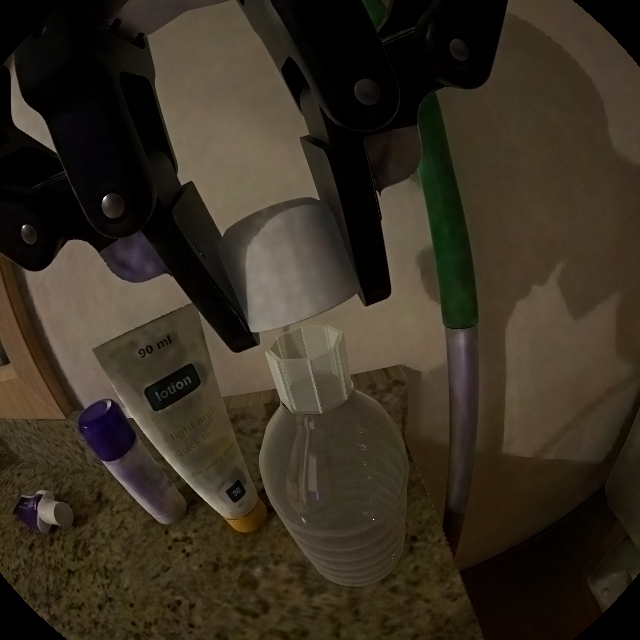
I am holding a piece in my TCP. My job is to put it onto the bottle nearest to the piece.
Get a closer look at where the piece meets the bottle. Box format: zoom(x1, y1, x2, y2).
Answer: zoom(180, 170, 460, 450)
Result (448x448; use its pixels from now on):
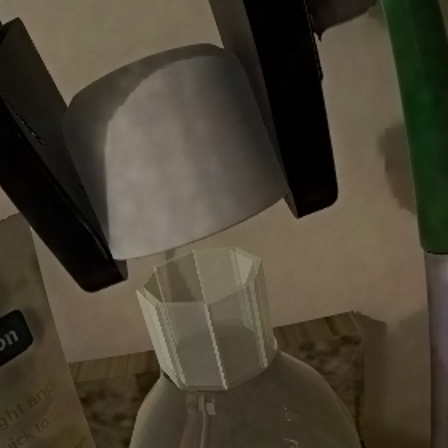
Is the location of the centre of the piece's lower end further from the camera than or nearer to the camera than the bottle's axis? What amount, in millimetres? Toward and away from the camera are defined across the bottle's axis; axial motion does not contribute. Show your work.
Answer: Leading end at (198, 218), bottle at (198, 273)
Gap along the axis ≈ 13.7 mm
Pushed straight on, it lands at (216, 297)
Its miss has a component of 27.3 px nearer to the camera
Scale that way ≈ 2.73 px/mm
Offset = 27.3 / 2.73 = 10.0 mm
Final answer: nearer, 10.0 mm
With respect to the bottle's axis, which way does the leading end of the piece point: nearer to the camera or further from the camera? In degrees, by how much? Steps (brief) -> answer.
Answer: If it were straight, the piece would be seen about 71° from end-on
It's seen about 79° from end-on
Its tail end leans 79 - 71 = 8° further from the camera, so its leading end points nearer to the camera
Final answer: nearer, 8°
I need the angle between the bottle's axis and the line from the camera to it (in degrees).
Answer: 64°
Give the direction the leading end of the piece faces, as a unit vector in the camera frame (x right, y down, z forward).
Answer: [0.35, 0.90, 0.25]
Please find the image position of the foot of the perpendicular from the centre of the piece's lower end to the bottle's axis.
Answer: (182, 202)
